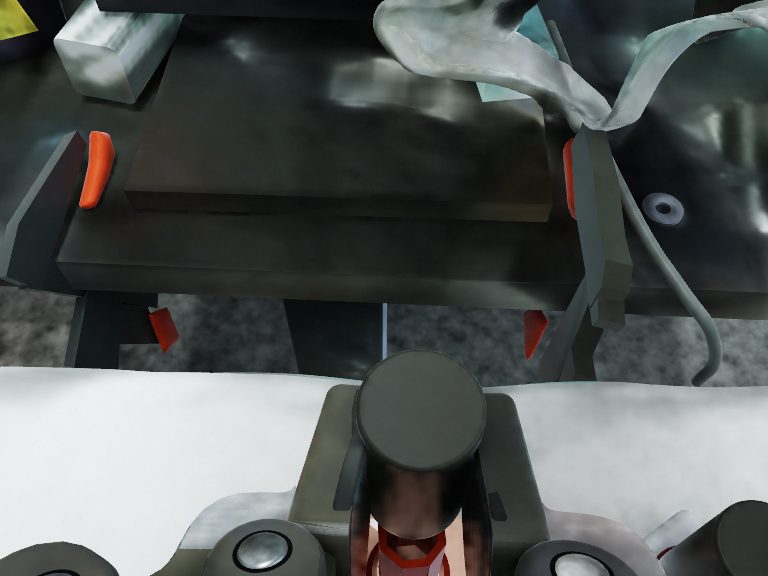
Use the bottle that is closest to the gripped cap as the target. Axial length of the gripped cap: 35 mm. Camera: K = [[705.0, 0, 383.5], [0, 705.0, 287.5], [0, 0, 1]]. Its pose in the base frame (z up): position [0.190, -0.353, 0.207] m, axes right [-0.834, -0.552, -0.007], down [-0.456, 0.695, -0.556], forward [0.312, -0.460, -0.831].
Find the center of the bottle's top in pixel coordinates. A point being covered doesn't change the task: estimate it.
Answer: (412, 532)
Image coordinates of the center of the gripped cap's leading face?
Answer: (414, 488)
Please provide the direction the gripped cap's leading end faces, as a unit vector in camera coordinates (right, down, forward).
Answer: [0.01, 0.54, 0.84]
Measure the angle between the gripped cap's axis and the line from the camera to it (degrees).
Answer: 17.0°
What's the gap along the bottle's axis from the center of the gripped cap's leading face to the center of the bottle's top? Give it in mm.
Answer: Can't tell exactly from nearly end-on: roughly 5 to 19 mm. A look from the side would settle it.
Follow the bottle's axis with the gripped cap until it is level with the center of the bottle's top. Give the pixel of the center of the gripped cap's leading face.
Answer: (412, 508)
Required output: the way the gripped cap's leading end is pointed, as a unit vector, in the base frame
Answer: [0.01, -0.02, -1.00]
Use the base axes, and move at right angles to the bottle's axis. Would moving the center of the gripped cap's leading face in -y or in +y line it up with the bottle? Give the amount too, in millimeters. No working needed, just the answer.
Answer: +y, 3.6 mm
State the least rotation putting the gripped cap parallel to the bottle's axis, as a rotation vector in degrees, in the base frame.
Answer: [1, 0, 0]
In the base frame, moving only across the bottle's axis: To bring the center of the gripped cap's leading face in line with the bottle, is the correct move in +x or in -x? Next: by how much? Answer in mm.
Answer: -x, 2.2 mm
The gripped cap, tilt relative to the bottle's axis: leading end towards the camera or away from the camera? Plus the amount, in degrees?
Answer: Away, 1.0°
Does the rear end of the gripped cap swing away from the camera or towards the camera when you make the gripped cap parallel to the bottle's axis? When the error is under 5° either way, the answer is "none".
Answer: none
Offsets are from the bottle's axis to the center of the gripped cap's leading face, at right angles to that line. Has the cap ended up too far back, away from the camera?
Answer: Yes
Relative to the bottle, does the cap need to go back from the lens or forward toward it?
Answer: Forward toward the lens, 4.2 mm.
